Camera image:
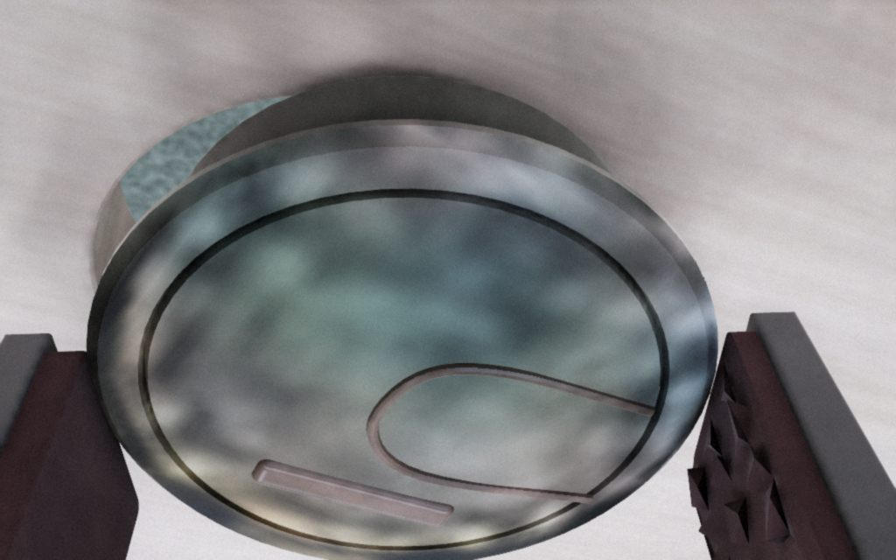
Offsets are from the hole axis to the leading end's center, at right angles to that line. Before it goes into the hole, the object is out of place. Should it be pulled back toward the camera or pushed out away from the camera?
Pushed out
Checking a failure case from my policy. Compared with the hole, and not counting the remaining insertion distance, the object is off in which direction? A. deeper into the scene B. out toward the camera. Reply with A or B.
B
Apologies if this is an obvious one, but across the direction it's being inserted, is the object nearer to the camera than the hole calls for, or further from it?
nearer
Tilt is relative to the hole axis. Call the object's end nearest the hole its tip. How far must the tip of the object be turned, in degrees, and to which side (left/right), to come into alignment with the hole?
3 degrees, left
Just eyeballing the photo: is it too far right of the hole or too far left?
It's too far right.
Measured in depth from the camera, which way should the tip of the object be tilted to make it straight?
Toward the camera
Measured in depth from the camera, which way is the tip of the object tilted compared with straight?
Away from the camera
